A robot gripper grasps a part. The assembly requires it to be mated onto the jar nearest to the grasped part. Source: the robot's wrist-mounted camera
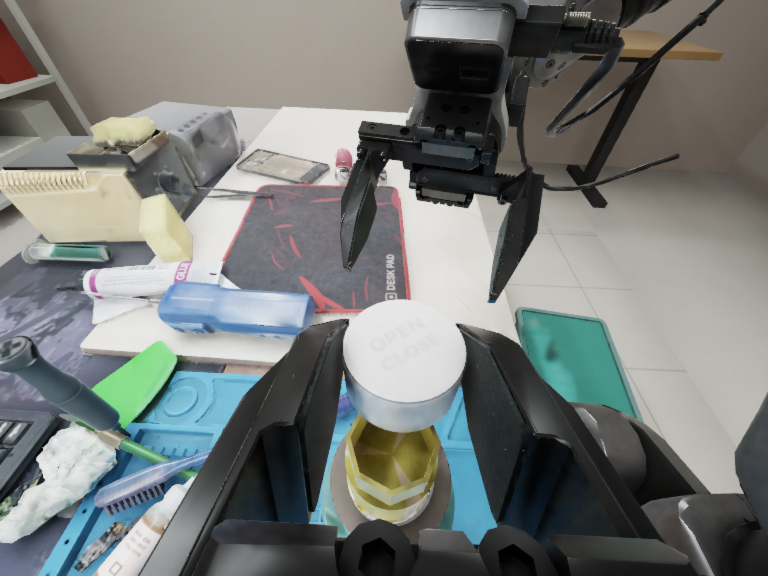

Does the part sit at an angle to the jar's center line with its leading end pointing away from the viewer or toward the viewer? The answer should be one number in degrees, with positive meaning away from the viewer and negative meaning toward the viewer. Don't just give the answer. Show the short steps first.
Leading end at (400, 375)
10 mm back along its center line: (402, 358)
If it were straight, that would be at (402, 358)
The difference has a component of 0.9 px away from the viewer
At about 3.0 px/mm, that's 0.9 / 3.0 = 0.3 mm
Its back end leans asin(0.3 / 10) = 2° that way, so its leading end points toward the viewer
Answer: -2
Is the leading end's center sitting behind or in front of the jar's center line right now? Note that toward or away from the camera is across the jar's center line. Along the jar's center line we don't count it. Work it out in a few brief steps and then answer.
Leading end at (400, 375), jar at (393, 439)
Gap along the axis ≈ 16.2 mm
Pushed straight on, it lands at (398, 398)
Its miss has a component of 41.3 px away from the viewer
Scale that way ≈ 3.0 px/mm
Offset = 41.3 / 3.0 = 13.8 mm
Answer: behind
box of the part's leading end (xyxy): [345, 331, 456, 432]
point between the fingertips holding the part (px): (401, 327)
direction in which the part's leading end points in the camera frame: [-0.02, 0.72, 0.70]
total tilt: 2°
